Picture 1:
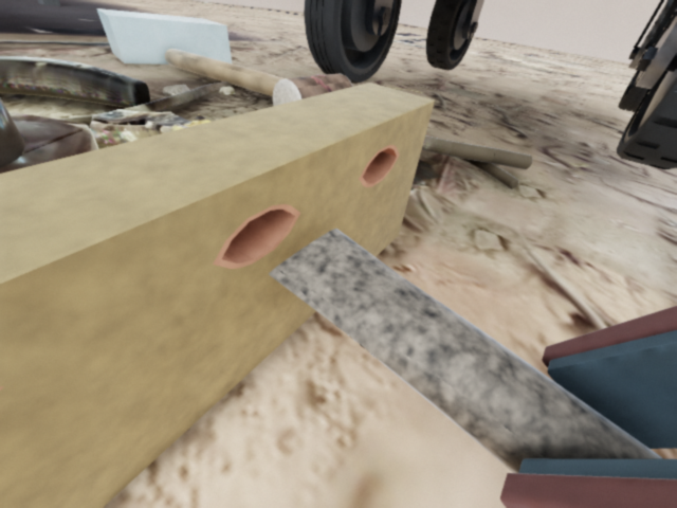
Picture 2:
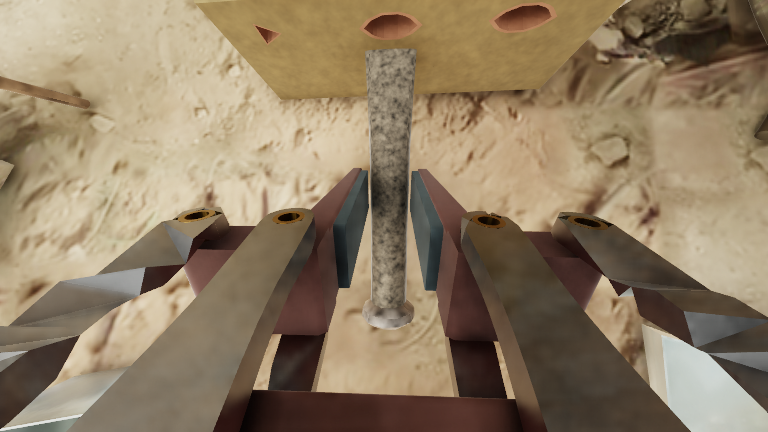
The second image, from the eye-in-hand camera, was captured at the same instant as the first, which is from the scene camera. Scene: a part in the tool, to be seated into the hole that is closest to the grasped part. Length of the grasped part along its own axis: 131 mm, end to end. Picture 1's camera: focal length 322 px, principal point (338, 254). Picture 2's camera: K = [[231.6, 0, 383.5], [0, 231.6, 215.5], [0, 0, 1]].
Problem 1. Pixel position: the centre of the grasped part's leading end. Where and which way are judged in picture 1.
(305, 248)
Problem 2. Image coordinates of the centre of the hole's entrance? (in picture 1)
(261, 235)
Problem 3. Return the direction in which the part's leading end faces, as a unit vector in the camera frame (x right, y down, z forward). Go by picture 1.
[-0.76, -0.57, 0.32]
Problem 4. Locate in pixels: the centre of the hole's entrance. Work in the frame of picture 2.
(390, 26)
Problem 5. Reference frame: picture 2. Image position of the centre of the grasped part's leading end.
(390, 49)
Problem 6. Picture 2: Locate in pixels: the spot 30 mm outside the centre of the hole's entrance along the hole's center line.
(390, 86)
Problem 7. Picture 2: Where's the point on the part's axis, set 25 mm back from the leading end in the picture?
(390, 105)
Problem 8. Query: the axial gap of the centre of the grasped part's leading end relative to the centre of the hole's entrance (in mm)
15.1
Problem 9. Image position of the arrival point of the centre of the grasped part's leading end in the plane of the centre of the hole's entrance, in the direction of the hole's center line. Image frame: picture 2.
(390, 19)
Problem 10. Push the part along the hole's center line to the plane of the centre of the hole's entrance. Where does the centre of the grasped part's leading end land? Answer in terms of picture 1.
(261, 223)
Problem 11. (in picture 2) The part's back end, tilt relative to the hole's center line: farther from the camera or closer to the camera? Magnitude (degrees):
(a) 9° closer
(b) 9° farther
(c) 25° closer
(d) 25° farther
b
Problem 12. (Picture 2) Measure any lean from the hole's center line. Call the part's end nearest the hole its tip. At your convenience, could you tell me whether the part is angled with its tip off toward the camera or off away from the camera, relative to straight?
Toward
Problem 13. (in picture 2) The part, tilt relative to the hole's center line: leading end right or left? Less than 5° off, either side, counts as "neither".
neither
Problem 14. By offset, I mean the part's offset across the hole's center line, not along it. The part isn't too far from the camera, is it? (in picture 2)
No, it isn't.
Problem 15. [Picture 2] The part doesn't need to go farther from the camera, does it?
Yes, it does.
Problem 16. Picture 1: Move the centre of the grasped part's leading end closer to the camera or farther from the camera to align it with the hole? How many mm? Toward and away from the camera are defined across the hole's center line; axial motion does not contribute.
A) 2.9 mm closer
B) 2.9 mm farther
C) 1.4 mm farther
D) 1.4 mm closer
B
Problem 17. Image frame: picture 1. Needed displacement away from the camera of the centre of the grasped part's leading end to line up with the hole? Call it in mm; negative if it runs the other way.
2.9
